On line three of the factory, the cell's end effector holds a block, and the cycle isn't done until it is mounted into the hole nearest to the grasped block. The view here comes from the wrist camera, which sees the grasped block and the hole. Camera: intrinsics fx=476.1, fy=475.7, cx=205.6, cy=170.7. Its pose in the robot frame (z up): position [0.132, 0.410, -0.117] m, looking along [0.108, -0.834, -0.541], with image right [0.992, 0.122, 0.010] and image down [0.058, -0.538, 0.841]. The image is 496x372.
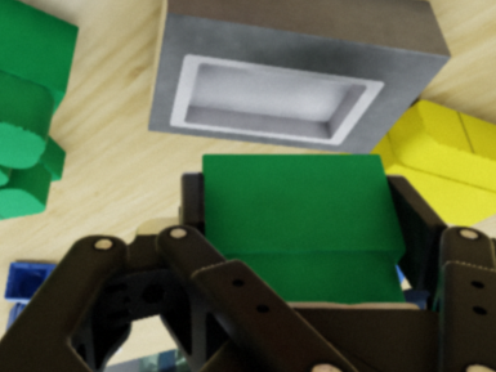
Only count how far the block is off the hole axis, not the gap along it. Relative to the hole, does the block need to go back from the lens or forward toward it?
Forward toward the lens, 1.5 mm.
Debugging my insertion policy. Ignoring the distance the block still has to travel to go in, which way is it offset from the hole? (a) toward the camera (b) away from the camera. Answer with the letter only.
b
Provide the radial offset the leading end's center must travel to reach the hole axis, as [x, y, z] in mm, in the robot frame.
[-2.3, 0.8, 0.0]
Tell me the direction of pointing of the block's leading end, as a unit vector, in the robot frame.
[0.01, -0.07, -1.00]
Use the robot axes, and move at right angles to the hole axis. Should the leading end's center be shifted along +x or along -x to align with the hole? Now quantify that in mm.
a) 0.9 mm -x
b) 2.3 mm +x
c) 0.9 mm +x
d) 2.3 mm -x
d
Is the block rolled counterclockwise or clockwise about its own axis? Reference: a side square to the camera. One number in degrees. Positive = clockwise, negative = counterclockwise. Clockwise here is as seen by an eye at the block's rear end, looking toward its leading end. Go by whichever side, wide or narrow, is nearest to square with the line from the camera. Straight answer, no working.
13
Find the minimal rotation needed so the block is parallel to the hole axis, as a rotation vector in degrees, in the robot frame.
[4, 0, 0]
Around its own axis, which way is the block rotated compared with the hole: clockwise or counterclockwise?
counterclockwise
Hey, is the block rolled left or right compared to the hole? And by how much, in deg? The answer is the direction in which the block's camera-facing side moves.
10 degrees left
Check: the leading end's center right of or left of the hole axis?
right
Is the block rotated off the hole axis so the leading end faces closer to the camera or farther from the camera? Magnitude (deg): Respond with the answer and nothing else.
4 degrees farther
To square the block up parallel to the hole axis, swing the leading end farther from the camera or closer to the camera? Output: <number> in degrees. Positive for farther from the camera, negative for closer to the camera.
-4
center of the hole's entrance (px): [271, 105]
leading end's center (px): [285, 179]
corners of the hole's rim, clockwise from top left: [199, 62], [368, 85], [330, 139], [183, 122]
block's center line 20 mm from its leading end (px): [291, 225]
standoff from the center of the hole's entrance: 35.7 mm
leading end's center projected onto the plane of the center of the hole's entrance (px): [276, 106]
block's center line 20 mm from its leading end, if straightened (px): [291, 227]
